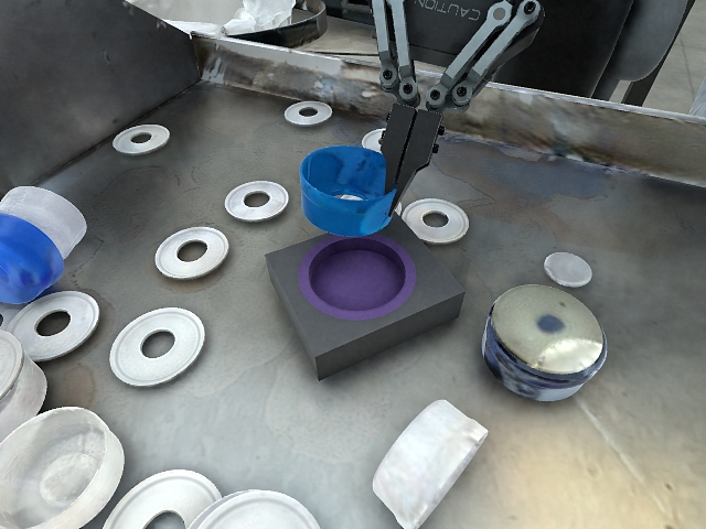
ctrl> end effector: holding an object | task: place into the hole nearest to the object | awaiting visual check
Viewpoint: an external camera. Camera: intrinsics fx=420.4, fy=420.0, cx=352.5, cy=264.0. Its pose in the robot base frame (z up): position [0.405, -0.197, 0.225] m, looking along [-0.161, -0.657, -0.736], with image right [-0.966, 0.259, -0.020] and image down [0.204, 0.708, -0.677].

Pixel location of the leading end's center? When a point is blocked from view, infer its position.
x=347, y=209

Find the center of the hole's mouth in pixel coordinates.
x=356, y=271

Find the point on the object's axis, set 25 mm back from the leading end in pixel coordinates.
x=351, y=175

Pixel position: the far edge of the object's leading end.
x=346, y=184

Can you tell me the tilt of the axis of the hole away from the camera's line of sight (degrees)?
42°

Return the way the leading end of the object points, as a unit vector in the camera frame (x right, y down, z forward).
[-0.09, 0.72, 0.69]

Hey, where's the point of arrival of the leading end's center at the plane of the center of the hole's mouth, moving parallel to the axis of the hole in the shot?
x=348, y=239

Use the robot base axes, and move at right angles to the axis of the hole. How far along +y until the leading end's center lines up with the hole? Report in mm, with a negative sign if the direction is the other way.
29.1

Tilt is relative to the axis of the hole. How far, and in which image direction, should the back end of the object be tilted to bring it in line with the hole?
7° to the left

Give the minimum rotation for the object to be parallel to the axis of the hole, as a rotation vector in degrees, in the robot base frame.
[-2, 7, 0]

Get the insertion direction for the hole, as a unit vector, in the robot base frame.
[0.00, 0.00, -1.00]

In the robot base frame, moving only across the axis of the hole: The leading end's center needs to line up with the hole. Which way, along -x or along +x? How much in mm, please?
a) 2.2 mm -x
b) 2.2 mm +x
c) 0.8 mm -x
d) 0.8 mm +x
b

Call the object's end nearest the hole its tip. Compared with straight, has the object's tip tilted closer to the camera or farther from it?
Closer to the camera.

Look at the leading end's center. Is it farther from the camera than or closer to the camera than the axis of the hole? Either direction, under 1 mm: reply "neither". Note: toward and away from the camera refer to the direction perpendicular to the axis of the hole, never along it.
farther

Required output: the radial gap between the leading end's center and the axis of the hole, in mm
29.2 mm

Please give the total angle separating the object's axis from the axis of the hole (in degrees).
7°
